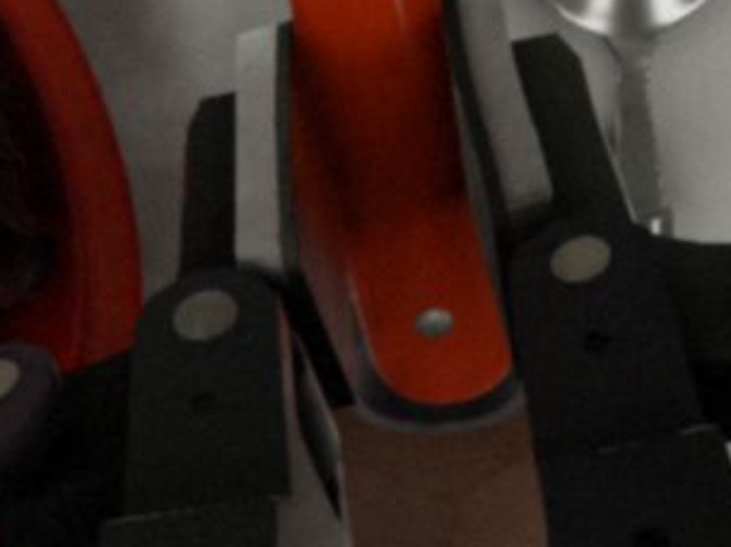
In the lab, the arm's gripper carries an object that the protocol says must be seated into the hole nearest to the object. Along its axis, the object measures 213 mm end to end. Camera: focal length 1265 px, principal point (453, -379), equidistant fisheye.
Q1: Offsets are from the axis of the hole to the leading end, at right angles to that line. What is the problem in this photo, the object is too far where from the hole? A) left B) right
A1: B
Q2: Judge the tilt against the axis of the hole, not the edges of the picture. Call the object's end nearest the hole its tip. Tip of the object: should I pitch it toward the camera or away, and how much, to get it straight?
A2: Away, 13°
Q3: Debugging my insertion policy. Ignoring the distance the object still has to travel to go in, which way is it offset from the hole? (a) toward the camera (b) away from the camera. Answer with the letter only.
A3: a
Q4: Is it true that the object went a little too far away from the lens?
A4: No
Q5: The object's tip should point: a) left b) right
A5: a
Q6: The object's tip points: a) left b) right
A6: b
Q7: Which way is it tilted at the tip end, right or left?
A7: right
